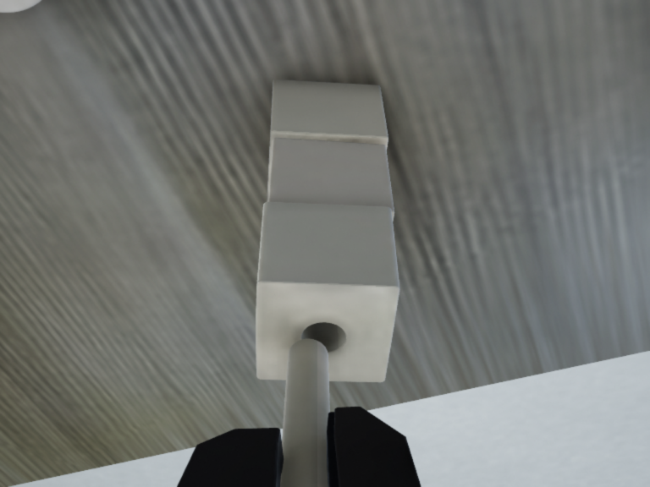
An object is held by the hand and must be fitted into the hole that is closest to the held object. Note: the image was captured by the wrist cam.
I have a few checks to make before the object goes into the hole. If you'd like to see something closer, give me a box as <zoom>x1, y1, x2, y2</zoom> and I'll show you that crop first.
<zoom>160, 237, 410, 487</zoom>
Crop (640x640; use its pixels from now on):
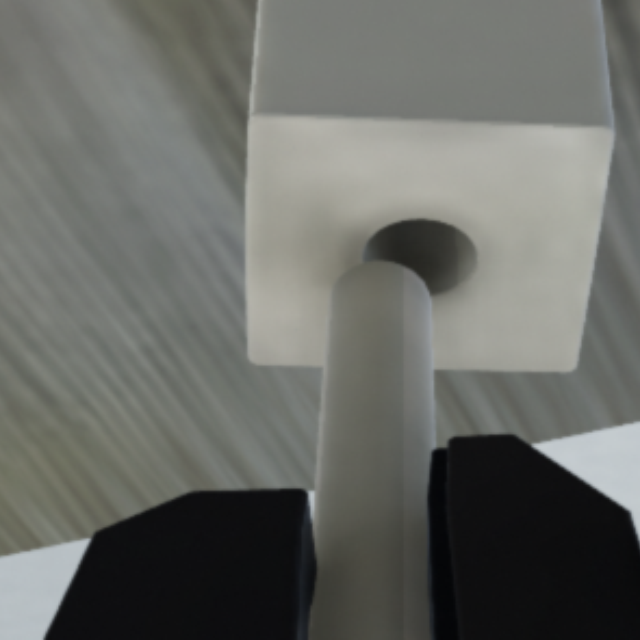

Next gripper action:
Swing the object's rear end 18.3 degrees further from the camera, pivoting on its leading end. Shift the object 3.4 mm to the right and 3.0 mm nearer to the camera. Then guide it straight in.
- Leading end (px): [379, 303]
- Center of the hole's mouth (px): [420, 259]
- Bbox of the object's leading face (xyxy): [327, 257, 431, 347]
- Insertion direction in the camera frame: [-0.02, -0.66, 0.75]
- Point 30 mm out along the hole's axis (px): [426, 575]
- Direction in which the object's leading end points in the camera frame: [-0.01, -0.39, 0.92]
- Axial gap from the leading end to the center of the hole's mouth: 2.1 mm
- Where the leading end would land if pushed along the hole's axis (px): [379, 283]
